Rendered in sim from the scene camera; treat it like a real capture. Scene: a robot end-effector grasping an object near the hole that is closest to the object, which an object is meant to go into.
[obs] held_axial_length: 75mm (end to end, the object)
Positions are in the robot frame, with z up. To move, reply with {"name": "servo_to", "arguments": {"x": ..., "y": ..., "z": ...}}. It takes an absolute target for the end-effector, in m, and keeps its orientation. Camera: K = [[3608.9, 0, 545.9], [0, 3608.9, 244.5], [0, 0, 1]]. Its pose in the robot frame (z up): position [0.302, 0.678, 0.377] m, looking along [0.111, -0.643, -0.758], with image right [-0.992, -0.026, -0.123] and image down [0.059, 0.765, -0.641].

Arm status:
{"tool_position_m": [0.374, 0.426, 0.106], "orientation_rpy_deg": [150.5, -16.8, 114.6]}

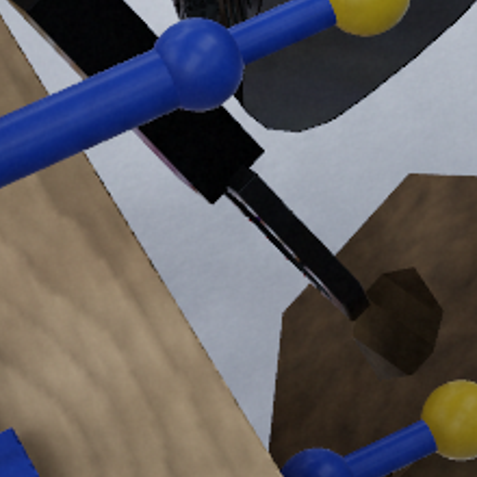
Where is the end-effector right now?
[0.374, 0.426, 0.106]

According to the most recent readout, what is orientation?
[150.5, -16.8, 114.6]

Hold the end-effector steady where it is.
{"name": "servo_to", "arguments": {"x": 0.374, "y": 0.426, "z": 0.106}}

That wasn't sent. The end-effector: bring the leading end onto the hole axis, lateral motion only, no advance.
{"name": "servo_to", "arguments": {"x": 0.372, "y": 0.427, "z": 0.107}}
